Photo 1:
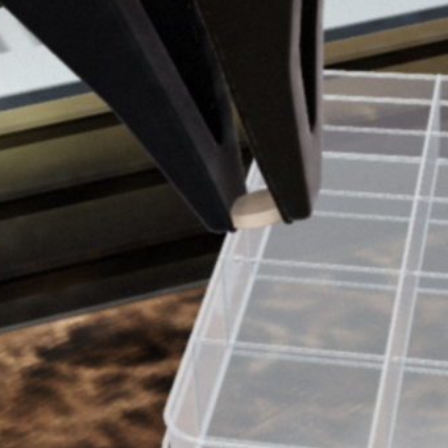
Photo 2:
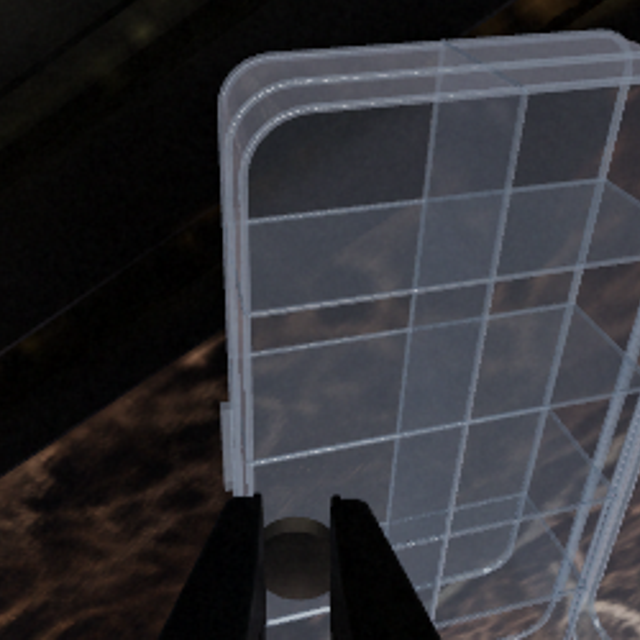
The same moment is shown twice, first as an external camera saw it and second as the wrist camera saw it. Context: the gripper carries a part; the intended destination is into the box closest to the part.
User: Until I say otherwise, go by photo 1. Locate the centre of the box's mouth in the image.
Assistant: (320,227)
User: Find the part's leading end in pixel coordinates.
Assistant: (264,221)
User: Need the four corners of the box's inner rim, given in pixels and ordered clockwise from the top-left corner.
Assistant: (247,188), (414,199), (400,270), (223,256)
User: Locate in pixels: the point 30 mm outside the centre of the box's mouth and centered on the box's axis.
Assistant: (318,74)
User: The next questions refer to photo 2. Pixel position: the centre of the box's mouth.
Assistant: (357,503)
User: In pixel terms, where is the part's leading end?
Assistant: (297,543)
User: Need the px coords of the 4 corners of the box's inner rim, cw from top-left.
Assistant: (253,465), (463,425), (444,535), (256,577)
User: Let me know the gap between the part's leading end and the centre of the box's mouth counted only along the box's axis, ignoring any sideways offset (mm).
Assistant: 2
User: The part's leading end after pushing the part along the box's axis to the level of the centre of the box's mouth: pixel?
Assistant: (293,529)
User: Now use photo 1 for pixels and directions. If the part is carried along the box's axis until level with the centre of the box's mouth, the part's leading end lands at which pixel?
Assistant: (264,231)
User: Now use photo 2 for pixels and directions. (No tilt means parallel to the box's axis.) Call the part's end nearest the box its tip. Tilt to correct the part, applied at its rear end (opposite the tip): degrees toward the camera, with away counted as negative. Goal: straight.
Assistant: -12°
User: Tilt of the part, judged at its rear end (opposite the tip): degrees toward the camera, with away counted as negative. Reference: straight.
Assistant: 12°
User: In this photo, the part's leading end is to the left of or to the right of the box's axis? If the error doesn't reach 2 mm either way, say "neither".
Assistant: left
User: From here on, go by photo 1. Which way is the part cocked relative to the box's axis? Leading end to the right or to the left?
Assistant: right
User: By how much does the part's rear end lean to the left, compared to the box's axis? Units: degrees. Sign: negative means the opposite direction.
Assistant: 13
